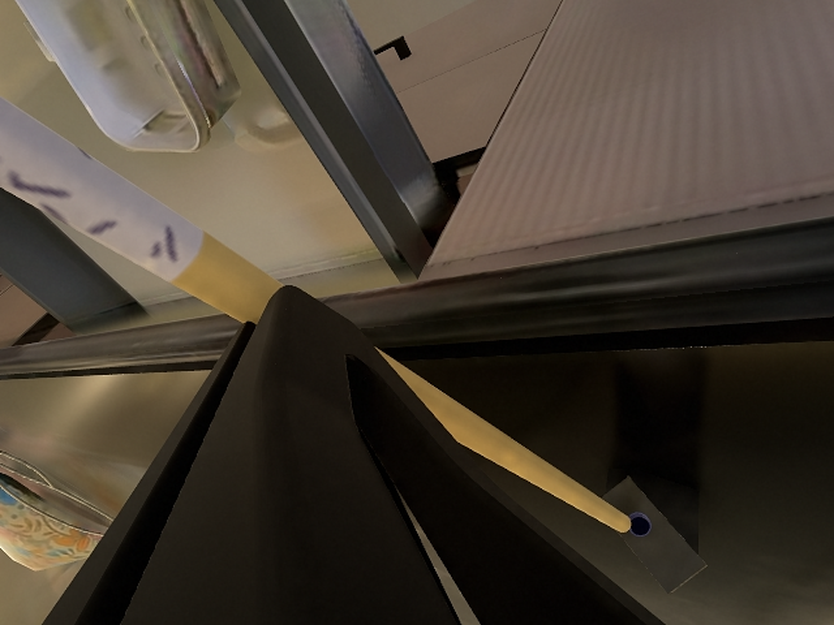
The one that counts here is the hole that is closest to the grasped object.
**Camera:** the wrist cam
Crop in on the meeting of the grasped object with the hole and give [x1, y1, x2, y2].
[560, 440, 700, 580]
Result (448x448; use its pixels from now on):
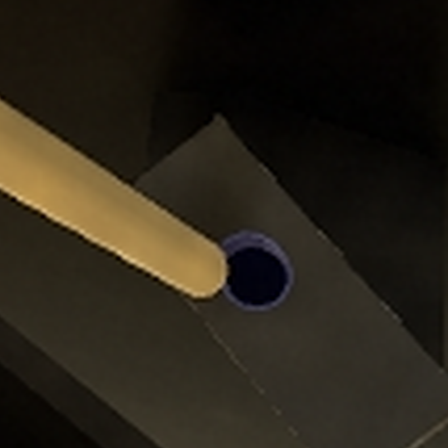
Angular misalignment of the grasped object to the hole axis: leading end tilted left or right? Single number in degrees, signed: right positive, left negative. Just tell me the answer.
16
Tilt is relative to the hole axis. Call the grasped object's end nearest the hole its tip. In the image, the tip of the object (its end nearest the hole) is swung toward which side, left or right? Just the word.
right
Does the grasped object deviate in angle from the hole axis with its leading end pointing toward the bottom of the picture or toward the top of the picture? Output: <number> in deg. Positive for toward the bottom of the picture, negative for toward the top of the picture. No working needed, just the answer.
10
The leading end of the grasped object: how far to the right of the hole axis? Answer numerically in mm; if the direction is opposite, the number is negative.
-4
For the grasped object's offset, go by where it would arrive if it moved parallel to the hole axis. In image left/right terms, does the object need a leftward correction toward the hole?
No
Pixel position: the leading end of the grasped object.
(202, 269)
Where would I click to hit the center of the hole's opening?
(252, 270)
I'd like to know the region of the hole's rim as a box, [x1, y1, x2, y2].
[217, 235, 287, 306]
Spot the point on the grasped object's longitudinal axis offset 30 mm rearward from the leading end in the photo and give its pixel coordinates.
(70, 188)
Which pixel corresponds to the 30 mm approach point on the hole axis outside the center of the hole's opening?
(243, 255)
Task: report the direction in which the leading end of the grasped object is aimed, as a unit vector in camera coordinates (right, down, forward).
[0.62, 0.48, 0.61]
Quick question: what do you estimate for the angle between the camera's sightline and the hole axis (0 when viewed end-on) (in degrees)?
2 deg
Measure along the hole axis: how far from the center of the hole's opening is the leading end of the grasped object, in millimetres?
Can't tell exactly from nearly end-on: about 0 to 14 mm. A side view would settle it.
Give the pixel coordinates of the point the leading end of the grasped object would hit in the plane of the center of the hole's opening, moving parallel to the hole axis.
(204, 271)
